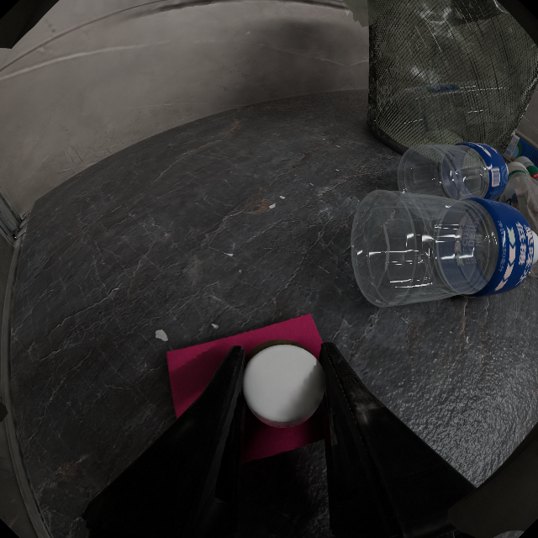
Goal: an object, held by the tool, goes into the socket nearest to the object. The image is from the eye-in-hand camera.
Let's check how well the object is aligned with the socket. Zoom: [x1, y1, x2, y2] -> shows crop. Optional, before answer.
[200, 310, 380, 490]
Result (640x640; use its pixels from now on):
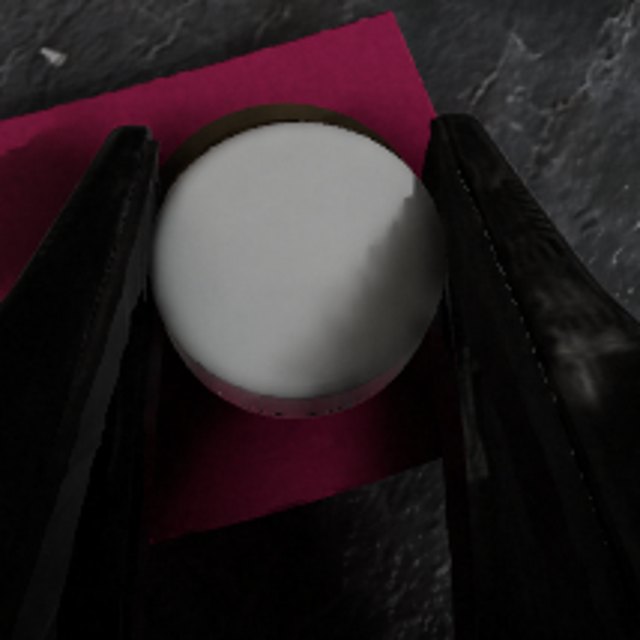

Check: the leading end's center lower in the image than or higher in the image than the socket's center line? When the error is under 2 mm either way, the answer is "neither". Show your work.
Leading end at (296, 291), socket at (284, 237)
Gap along the axis ≈ 7.8 mm
Pushed straight in, it lands at (296, 300)
Its miss has a component of 63.4 px down in the image
Scale that way ≈ 7.83 px/mm
Offset = 63.4 / 7.83 = 8.1 mm
Answer: lower

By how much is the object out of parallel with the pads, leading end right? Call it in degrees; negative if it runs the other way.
0

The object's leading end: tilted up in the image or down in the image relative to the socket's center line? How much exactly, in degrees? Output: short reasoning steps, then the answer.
Leading end at (296, 291)
10 mm back along its center line: (297, 267)
If it were straight, that would be at (297, 276)
The difference has a component of 9.2 px up in the image
At about 9.34 px/mm, that's 9.2 / 9.34 = 1.0 mm
Its top leans asin(1.0 / 10) = 6° that way, so its leading end points down in the image
Answer: 6 degrees down

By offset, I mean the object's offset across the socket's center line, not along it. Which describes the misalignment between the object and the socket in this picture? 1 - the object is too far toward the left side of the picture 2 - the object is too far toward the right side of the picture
2

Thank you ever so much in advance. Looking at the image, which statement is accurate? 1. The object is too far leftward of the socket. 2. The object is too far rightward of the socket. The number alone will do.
2

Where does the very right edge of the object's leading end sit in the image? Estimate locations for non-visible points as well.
(429, 285)

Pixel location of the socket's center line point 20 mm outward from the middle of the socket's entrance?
(282, 197)

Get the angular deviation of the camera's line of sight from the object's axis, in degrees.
14

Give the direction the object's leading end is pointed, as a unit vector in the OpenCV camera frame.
[0.04, 0.67, 0.74]
